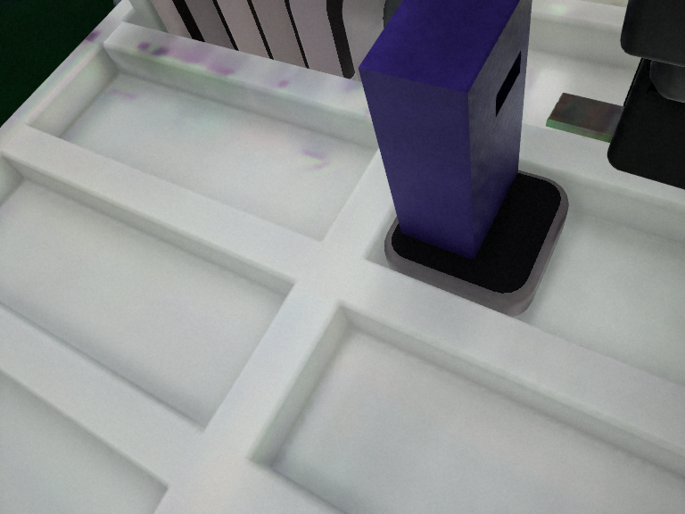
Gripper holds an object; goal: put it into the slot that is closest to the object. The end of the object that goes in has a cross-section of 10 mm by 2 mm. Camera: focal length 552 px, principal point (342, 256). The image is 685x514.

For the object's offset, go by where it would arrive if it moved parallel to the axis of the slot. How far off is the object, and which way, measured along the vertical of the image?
3.1 mm toward the bottom
